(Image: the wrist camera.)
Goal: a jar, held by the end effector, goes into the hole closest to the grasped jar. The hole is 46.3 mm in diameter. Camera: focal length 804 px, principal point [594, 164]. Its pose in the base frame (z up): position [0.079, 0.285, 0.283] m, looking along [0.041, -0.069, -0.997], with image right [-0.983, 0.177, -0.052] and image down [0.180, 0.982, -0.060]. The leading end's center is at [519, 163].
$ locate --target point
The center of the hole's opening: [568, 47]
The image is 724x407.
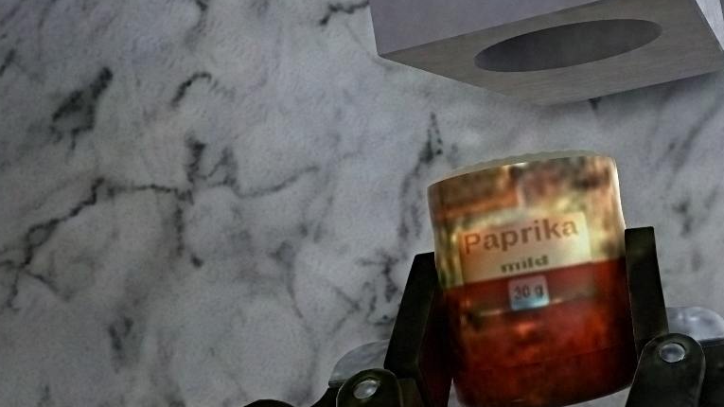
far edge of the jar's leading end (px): [524, 173]
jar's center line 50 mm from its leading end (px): [553, 375]
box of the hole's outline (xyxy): [473, 19, 661, 72]
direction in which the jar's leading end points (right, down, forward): [-0.17, -0.98, 0.13]
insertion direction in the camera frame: [-0.18, -0.98, 0.07]
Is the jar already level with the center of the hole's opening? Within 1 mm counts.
no
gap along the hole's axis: 26 mm
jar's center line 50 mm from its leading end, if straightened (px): [556, 372]
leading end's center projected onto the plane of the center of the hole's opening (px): [501, 58]
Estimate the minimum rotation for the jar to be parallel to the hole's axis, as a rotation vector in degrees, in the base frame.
[-3, 0, 0]
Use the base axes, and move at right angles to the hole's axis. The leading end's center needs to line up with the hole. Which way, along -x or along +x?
-x
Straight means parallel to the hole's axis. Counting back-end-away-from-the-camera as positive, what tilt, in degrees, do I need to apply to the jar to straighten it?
3 degrees
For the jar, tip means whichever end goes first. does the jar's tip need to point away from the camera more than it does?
no
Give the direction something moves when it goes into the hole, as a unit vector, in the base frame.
[0.00, -1.00, 0.00]
